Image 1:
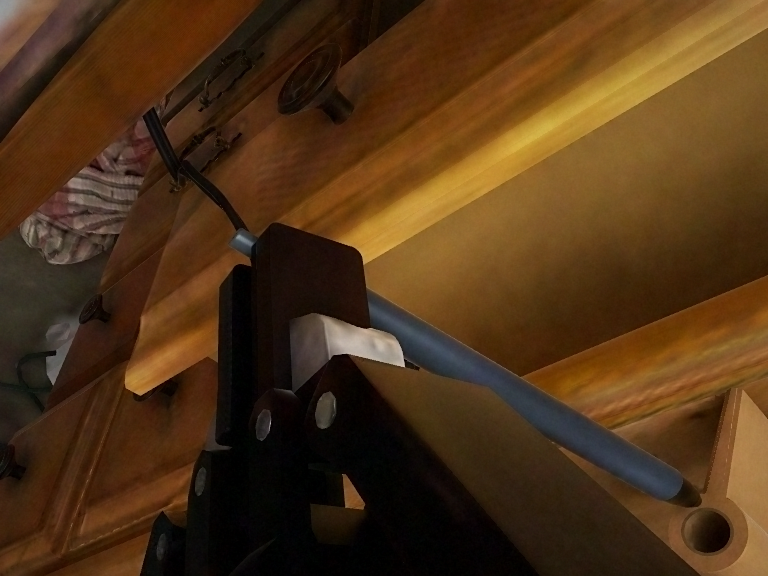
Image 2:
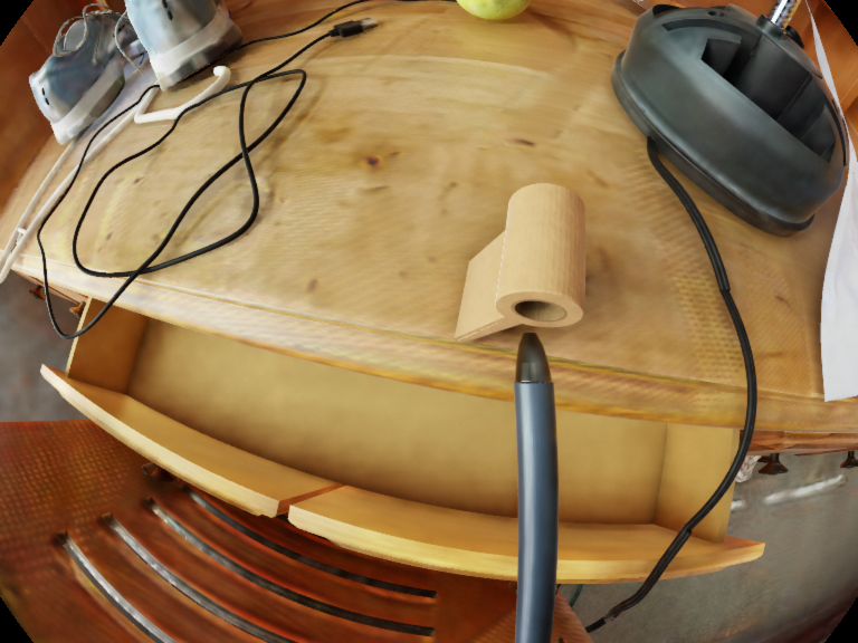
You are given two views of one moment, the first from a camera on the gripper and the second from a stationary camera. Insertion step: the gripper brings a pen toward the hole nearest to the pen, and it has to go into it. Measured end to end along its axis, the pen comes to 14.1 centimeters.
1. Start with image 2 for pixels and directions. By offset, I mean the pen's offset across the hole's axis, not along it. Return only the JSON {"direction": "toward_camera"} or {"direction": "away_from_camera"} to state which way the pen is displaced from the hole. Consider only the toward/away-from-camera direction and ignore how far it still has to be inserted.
{"direction": "away_from_camera"}
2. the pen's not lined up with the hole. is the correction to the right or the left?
to the right
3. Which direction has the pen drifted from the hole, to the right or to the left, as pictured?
It has drifted to the left.
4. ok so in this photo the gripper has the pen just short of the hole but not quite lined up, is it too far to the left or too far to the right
too far to the left
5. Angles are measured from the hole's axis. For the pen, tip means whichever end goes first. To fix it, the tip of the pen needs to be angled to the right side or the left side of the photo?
It needs to be angled to the right side.
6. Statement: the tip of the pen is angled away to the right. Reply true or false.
false
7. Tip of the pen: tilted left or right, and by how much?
Left by 13°
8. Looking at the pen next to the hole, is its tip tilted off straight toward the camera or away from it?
Its tip is tilted off toward the camera.
